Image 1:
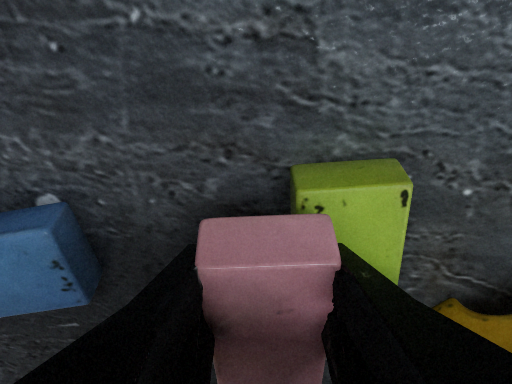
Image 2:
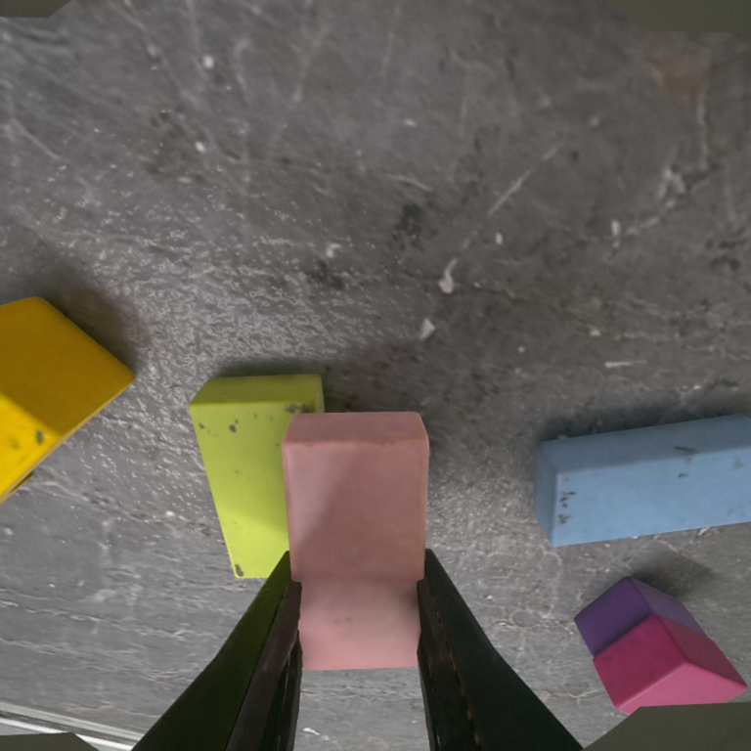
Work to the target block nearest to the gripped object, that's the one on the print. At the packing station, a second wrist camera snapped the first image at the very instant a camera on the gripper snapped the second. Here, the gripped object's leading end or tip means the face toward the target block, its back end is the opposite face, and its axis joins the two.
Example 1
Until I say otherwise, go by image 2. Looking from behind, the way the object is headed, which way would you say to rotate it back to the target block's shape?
Counterclockwise.
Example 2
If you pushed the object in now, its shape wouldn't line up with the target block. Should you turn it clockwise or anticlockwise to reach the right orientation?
Turn it anticlockwise.
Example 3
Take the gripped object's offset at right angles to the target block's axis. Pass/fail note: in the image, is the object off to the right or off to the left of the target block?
Off to the right
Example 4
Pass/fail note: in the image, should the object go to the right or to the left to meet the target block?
To the left
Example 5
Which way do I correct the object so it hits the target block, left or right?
left
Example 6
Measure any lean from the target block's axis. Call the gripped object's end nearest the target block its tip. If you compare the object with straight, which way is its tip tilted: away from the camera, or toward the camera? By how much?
Away from the camera, 8 degrees
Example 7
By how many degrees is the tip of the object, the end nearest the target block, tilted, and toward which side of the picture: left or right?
2° to the right
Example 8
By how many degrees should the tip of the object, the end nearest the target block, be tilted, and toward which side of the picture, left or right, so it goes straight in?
2° to the left
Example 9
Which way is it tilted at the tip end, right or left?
right
